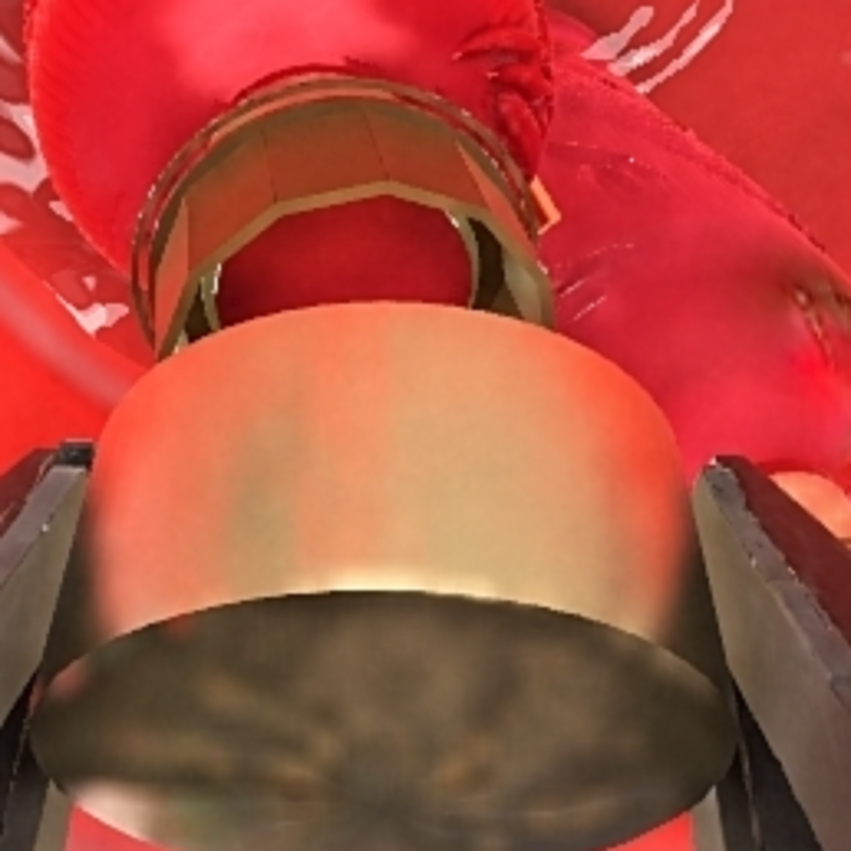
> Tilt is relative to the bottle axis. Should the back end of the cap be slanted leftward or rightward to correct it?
It should be slanted rightward.

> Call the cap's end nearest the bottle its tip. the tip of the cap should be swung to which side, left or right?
left

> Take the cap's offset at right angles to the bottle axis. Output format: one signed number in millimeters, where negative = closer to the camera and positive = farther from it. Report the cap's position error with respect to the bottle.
-6

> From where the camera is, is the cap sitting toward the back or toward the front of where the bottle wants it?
front

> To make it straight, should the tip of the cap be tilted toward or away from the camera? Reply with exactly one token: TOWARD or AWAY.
AWAY
